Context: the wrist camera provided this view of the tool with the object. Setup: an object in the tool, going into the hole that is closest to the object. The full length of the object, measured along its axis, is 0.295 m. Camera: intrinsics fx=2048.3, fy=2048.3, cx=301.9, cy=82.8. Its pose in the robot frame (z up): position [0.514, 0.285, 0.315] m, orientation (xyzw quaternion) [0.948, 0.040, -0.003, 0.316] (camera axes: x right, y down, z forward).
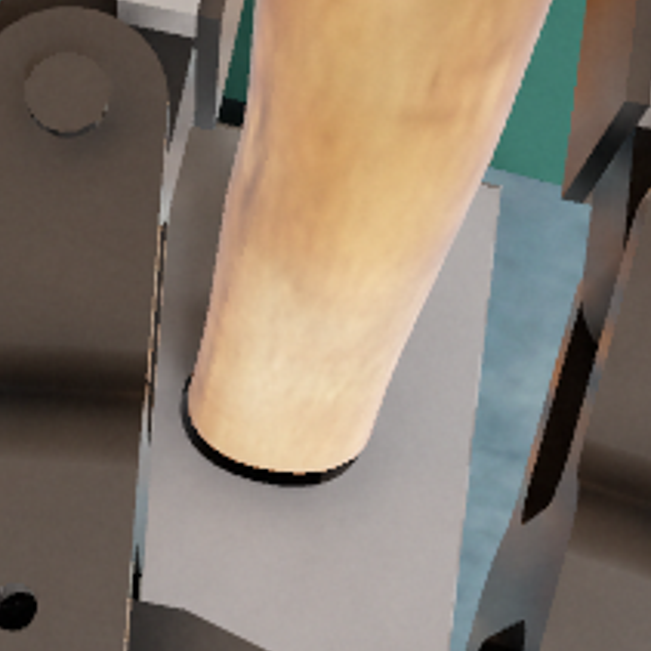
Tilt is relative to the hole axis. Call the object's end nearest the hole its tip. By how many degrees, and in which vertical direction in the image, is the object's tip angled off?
3° down
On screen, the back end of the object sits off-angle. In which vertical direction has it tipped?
Up
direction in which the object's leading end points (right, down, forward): [-0.08, 0.41, 0.91]
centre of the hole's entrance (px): [273, 416]
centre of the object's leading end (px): [280, 409]
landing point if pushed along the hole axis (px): [273, 416]
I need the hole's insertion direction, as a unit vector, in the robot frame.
[-0.19, -0.84, -0.50]
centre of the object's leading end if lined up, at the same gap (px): [280, 409]
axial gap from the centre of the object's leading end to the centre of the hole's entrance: 5 mm
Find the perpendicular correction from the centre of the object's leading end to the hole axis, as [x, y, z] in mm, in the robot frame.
[0.0, 0.0, 0.0]
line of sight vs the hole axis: 18 degrees
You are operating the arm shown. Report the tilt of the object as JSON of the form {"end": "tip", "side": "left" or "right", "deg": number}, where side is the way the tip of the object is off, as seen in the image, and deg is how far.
{"end": "tip", "side": "right", "deg": 9}
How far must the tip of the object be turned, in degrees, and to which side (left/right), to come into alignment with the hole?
9 degrees, left
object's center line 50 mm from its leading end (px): [306, 308]
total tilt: 10 degrees
